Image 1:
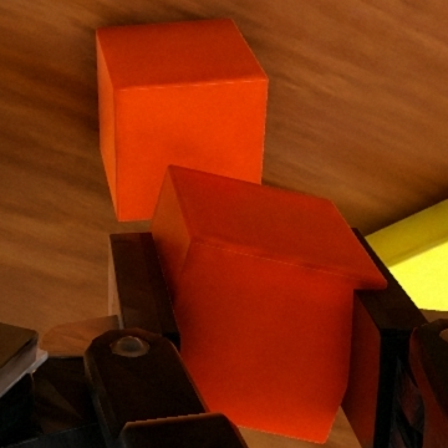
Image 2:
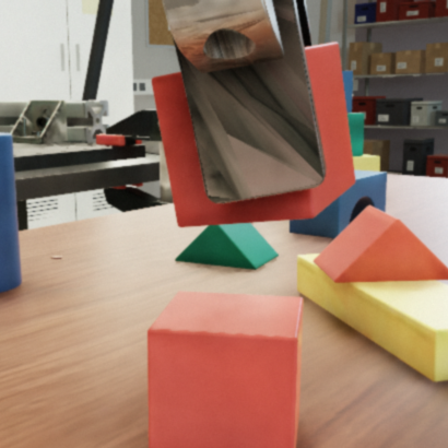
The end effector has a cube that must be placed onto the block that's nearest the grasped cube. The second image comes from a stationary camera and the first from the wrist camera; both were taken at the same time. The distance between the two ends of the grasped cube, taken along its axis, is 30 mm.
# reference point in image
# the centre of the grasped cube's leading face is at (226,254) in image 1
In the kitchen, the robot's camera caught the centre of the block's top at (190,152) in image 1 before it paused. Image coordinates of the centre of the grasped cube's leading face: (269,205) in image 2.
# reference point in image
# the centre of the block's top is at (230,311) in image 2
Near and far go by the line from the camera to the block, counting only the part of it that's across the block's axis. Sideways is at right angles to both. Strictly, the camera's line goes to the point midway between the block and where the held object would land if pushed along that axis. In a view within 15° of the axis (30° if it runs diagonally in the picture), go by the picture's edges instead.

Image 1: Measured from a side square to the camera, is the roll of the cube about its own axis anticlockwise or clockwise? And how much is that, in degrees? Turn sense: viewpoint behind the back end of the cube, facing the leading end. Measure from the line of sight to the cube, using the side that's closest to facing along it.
35 degrees clockwise

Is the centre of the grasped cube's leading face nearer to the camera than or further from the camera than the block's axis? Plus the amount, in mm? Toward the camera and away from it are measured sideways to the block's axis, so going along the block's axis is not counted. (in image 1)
8.2 mm further

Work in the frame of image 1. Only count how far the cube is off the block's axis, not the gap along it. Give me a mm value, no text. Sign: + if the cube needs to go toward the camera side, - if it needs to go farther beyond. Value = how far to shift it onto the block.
8.2

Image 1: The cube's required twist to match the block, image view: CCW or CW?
CCW

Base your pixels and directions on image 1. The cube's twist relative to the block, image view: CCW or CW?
CW

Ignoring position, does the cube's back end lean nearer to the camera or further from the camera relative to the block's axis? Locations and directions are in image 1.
nearer
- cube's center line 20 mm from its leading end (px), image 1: (248,311)
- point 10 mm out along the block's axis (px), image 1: (200,179)
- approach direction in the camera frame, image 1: [-0.04, -0.48, 0.87]
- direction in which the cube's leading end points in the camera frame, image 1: [0.03, -0.34, 0.94]
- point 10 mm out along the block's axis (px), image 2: (230,266)
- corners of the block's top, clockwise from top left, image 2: (176,289), (303,295), (298,338), (146,329)
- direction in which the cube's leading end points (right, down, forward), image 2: [0.19, 0.96, 0.21]
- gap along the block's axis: 22.8 mm
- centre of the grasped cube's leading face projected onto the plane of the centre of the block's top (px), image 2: (268,310)
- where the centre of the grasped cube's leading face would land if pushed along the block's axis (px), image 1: (200,187)

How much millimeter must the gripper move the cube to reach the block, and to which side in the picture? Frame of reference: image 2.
8.1 mm to the left

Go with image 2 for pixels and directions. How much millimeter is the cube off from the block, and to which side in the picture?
8.1 mm to the right
